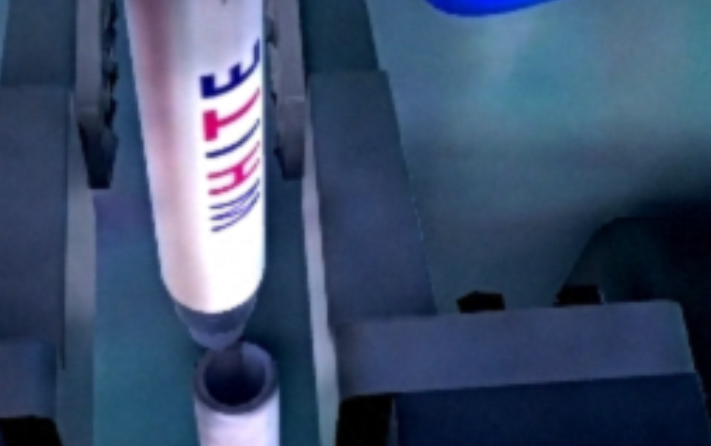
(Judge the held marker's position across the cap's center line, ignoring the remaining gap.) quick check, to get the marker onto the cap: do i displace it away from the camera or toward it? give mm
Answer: toward the camera, 2.5 mm
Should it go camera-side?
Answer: Yes.
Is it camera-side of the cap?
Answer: No.
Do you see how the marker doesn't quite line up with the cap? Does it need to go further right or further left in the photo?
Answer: It needs to go further right.
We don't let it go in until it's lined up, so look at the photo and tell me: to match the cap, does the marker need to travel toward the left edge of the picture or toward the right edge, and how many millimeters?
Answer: Toward the right edge, 2.5 mm
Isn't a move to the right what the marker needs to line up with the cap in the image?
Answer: Yes
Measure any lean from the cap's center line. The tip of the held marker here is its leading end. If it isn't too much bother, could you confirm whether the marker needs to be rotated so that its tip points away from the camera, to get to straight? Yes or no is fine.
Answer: No
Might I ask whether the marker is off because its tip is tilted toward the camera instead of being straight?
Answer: No
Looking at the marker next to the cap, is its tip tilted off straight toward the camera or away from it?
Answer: Its tip is tilted off away from the camera.
